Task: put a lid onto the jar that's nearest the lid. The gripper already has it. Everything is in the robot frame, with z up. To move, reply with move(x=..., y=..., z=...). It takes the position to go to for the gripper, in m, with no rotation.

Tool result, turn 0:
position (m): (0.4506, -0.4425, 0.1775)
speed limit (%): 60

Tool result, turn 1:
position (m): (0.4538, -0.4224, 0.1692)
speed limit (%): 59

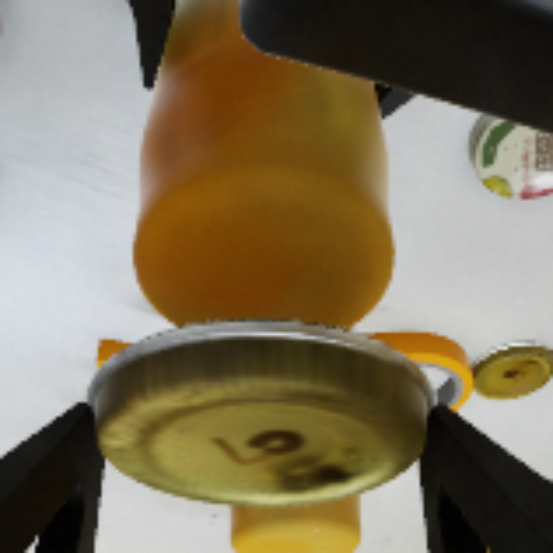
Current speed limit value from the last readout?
59%
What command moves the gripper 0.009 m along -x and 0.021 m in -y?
move(x=0.4448, y=-0.4434, z=0.1692)
